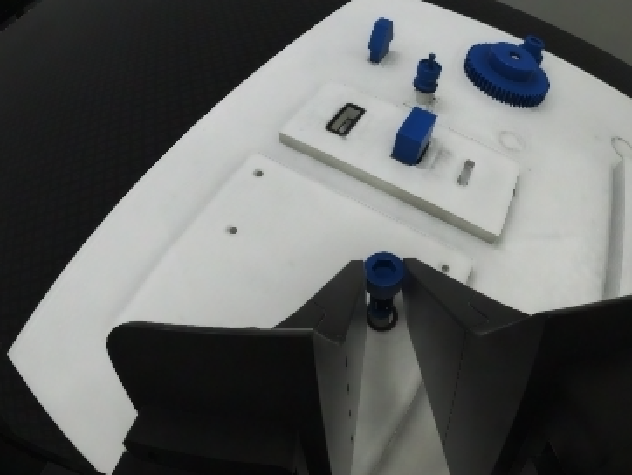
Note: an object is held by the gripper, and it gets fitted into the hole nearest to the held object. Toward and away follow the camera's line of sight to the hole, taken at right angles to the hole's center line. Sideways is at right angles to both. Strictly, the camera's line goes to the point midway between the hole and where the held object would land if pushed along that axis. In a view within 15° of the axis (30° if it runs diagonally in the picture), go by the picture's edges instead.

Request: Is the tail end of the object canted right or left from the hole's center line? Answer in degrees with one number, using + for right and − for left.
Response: -9
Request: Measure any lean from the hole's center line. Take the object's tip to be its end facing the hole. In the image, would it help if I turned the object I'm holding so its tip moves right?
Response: No
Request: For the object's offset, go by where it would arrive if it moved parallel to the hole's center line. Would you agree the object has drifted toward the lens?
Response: No
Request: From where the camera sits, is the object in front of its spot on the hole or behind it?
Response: behind
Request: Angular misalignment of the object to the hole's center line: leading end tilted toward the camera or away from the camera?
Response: Toward
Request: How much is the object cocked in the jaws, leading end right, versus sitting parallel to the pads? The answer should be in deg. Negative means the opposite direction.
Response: 0
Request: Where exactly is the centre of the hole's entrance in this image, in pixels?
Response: (381, 315)
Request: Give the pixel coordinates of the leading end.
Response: (380, 309)
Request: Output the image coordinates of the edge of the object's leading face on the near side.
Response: (375, 318)
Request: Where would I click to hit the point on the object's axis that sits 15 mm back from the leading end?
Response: (382, 289)
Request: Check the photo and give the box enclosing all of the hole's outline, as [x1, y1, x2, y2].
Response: [369, 303, 393, 326]
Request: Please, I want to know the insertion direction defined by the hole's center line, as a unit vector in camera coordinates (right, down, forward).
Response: [-0.06, 0.54, 0.84]
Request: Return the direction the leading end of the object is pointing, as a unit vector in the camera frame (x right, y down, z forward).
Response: [0.03, 0.68, 0.73]
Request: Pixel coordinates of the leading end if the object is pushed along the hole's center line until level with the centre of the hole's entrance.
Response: (380, 310)
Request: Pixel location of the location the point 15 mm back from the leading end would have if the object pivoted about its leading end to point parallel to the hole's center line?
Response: (386, 297)
